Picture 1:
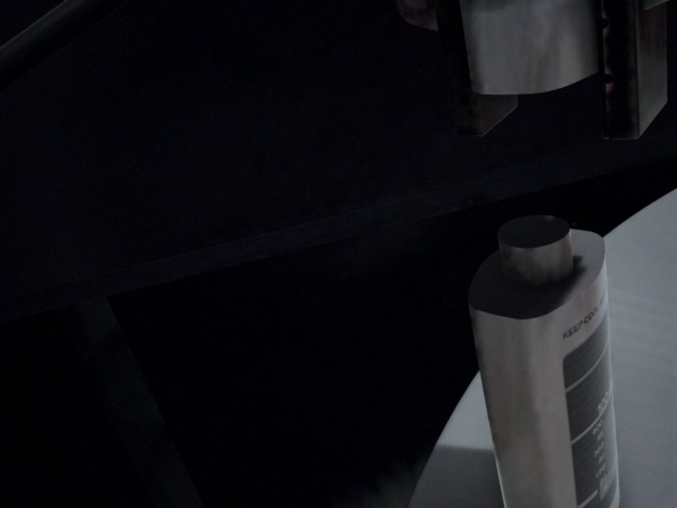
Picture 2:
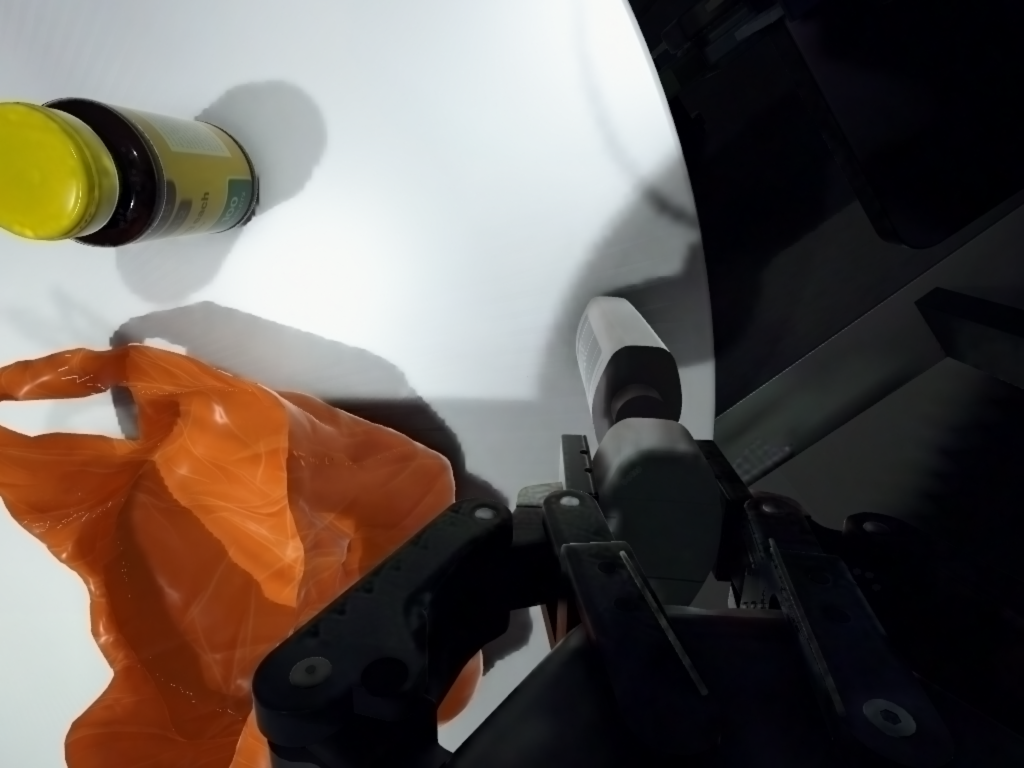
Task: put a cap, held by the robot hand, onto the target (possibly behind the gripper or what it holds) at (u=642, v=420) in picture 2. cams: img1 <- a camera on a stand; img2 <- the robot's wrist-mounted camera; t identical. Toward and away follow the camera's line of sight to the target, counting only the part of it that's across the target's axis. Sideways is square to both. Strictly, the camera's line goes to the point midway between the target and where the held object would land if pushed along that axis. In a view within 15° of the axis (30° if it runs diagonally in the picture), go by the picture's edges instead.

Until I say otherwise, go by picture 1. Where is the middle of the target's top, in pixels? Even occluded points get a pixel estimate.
(533, 230)

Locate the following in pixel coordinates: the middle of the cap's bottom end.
(553, 59)

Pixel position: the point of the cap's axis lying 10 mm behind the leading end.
(549, 14)

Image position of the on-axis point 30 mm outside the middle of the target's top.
(521, 119)

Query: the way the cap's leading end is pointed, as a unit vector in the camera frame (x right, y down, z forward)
[0.24, 0.86, 0.46]

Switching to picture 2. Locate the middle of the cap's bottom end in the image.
(641, 496)

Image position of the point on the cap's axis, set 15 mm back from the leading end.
(651, 527)

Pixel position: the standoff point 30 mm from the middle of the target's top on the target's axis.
(660, 460)

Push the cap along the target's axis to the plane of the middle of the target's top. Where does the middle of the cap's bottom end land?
(620, 433)

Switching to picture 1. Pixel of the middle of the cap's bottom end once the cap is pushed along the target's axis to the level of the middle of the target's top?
(567, 223)

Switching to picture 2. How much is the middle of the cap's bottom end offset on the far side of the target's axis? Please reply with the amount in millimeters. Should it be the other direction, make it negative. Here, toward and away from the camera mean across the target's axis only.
1.7

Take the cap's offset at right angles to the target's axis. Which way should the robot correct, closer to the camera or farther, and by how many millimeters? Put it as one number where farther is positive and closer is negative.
-1.7 mm

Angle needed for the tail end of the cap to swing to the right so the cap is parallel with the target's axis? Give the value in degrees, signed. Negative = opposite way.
0

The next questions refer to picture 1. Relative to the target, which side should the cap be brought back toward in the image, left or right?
Left
